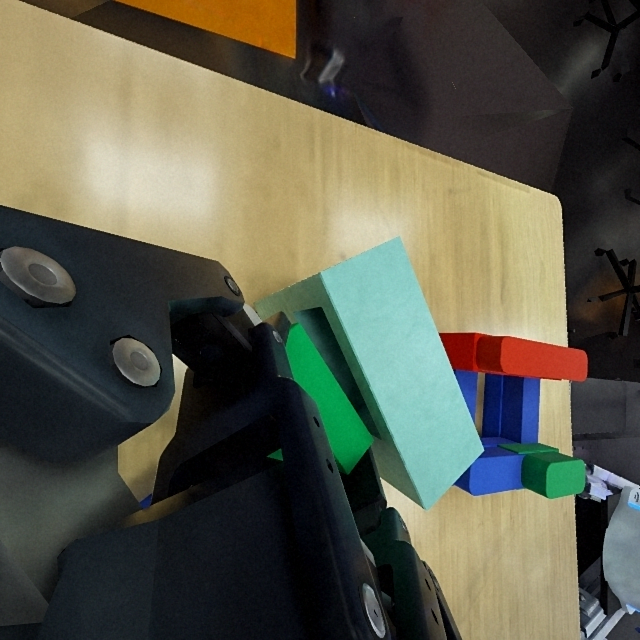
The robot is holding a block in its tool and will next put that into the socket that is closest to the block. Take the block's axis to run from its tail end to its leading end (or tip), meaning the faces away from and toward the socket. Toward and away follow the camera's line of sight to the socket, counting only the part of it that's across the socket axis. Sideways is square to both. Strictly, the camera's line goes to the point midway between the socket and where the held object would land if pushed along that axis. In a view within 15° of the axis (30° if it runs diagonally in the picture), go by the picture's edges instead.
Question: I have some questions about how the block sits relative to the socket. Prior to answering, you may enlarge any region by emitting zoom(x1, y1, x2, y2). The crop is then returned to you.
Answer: zoom(180, 240, 440, 500)
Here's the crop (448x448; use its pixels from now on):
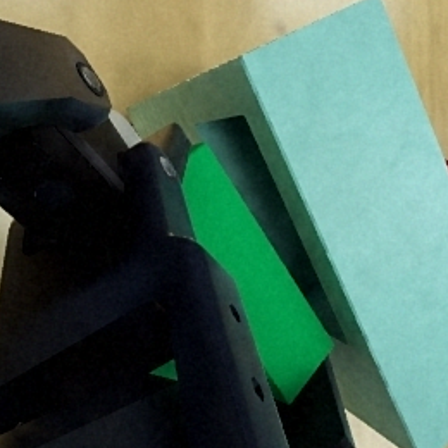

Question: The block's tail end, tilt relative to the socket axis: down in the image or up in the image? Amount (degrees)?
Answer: 10° down

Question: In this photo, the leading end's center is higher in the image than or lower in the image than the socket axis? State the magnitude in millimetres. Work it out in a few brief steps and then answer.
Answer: Leading end at (239, 246), socket at (266, 226)
Gap along the axis ≈ 10.3 mm
Pushed straight in, it lands at (269, 227)
Its miss has a component of 2.0 px down in the image
Scale that way ≈ 3.64 px/mm
Offset = 2.0 / 3.64 = 0.5 mm
Answer: 0.5 mm lower

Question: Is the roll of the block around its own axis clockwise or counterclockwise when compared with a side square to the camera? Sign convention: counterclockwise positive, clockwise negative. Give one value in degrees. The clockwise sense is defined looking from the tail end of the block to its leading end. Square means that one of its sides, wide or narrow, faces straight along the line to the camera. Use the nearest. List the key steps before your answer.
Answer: Across its leading end, its midline runs from (176, 149) to (297, 335)
Square to the camera, that would run from (161, 162) to (323, 336)
So it's rolled about 24° clockwise
Answer: -24

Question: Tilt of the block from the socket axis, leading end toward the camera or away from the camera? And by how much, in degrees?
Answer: 7° away

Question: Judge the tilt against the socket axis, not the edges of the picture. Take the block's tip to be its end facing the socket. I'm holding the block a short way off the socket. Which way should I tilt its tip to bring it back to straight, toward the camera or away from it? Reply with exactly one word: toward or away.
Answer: toward
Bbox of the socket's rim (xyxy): [194, 114, 349, 345]
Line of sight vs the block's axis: 66°
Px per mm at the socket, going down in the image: 3.6
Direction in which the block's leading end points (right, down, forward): [0.66, -0.53, 0.53]
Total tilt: 12°
